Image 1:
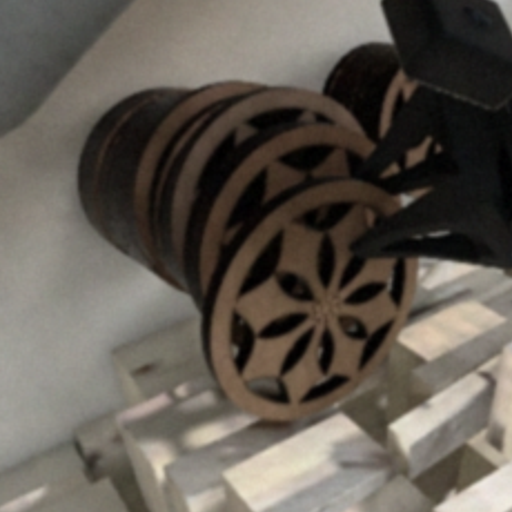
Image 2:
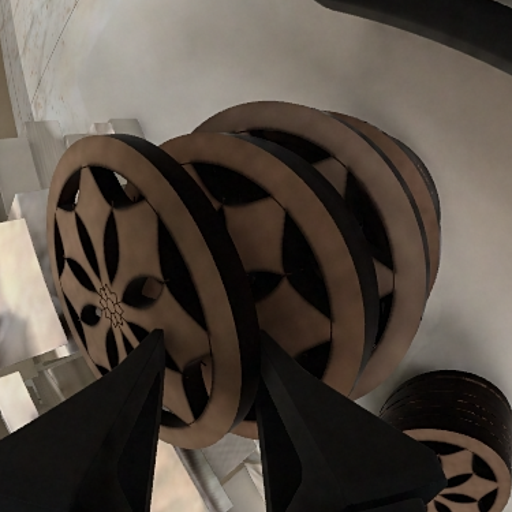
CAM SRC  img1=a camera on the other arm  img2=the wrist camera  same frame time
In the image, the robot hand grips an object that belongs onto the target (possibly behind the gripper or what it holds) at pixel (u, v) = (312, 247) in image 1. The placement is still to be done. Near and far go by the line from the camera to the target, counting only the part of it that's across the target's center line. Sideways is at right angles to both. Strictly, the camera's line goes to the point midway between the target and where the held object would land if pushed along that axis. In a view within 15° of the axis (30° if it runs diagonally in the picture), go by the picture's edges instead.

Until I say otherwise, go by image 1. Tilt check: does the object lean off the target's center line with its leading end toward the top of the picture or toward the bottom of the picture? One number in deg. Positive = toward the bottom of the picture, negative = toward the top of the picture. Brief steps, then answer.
Leading end at (314, 301)
10 mm back along its center line: (326, 308)
If it were straight, that would be at (326, 308)
The difference has a component of 0.0 px toward the bottom of the picture
At about 1.93 px/mm, that's 0.0 / 1.93 = 0.0 mm
Its back end leans asin(0.0 / 10) = 0° that way
Answer: 0
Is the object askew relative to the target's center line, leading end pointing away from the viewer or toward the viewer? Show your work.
If it were straight, the object would be seen about 45° from end-on
It's seen about 46° from end-on
Its back end leans 46 - 45 = 1° away from the viewer, so its leading end points toward the viewer
Answer: toward
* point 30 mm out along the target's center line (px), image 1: (347, 266)
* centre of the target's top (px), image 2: (202, 303)
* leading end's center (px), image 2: (129, 298)
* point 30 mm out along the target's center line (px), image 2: (144, 330)
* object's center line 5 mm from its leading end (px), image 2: (120, 302)
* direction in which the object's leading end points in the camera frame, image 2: [0.69, -0.23, 0.69]
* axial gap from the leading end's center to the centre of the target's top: 19.3 mm
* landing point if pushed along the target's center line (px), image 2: (164, 285)
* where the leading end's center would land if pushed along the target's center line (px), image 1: (294, 287)
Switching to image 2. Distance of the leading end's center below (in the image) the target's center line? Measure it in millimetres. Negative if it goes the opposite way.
-13.7
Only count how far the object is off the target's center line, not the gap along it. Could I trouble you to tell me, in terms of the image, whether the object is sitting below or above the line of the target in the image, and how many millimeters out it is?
Above, 13.7 mm
